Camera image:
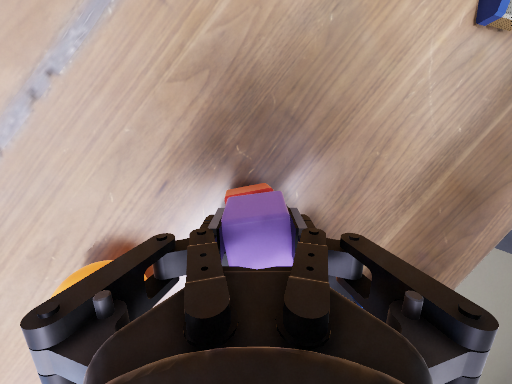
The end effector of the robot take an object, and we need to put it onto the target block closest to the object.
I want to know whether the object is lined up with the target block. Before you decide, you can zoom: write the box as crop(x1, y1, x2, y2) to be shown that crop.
crop(200, 150, 310, 260)
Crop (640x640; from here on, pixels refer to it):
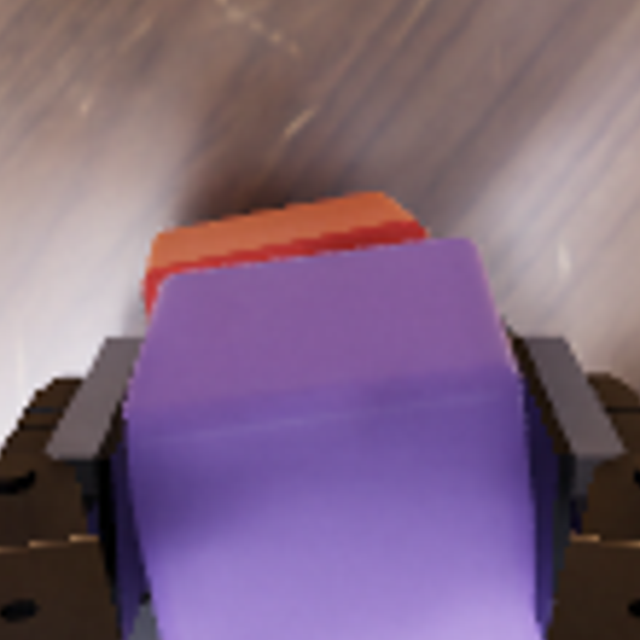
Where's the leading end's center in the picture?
[337, 391]
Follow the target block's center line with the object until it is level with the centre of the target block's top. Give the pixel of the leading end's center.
[330, 371]
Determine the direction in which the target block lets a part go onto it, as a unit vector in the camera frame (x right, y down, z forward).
[-0.09, -0.15, 0.99]
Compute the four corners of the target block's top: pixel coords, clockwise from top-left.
[140, 277], [422, 220], [470, 488], [199, 546]
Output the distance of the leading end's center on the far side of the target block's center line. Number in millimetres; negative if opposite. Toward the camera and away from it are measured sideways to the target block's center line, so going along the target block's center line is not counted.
-1.0
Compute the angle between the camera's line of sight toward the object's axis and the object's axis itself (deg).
27 degrees
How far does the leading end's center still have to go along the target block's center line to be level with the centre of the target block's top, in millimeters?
Unclear from this far: roughly 0 to 20 mm. A closer look would settle it.
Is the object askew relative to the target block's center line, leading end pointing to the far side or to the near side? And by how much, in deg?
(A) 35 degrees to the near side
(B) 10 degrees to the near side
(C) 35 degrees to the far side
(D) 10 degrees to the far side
B
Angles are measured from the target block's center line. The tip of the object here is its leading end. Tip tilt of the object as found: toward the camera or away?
As found, the tip is tilted 10° toward the camera.
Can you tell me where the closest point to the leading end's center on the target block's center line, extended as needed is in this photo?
[315, 406]
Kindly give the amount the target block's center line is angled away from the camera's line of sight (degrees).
15 degrees
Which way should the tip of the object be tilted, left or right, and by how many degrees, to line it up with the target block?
Left, 9 degrees
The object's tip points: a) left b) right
b
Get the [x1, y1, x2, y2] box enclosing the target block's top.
[140, 220, 470, 546]
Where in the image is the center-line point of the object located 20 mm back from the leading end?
[339, 468]
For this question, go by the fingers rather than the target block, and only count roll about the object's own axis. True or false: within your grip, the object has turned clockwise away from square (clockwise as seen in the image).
False
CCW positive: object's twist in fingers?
+8°
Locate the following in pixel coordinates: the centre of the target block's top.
[309, 385]
